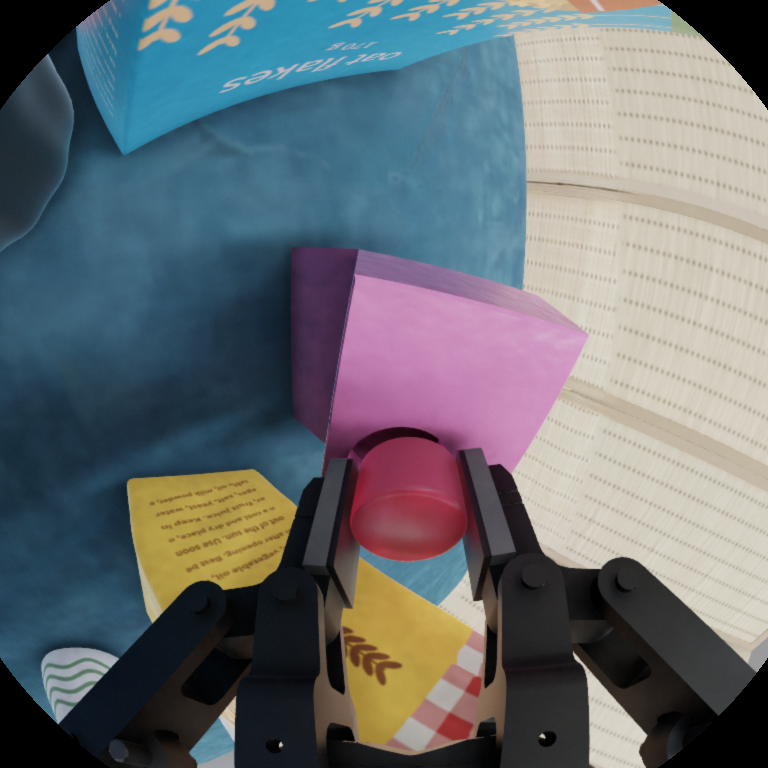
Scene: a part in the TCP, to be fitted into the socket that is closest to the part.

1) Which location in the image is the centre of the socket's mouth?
(397, 465)
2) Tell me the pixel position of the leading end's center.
(408, 478)
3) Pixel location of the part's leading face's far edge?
(411, 511)
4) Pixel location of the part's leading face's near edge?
(405, 437)
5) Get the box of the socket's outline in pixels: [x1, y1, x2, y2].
[347, 427, 447, 495]
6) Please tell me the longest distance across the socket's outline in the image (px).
100 px
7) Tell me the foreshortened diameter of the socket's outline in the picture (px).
68 px
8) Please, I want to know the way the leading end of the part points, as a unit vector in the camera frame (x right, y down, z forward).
[0.06, -0.41, 0.91]
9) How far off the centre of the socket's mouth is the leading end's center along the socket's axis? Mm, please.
5.5 mm
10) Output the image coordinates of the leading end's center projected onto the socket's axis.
(399, 478)
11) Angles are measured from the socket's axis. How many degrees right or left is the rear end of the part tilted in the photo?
5° left.
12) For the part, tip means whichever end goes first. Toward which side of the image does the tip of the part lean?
Right
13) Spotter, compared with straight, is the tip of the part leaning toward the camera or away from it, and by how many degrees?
Away from the camera, 9°
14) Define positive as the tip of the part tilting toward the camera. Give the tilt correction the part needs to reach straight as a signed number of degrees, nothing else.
9
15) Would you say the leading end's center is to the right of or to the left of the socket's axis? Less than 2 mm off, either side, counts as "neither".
right
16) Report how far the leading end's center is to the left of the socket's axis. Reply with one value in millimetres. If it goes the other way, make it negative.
-2.8
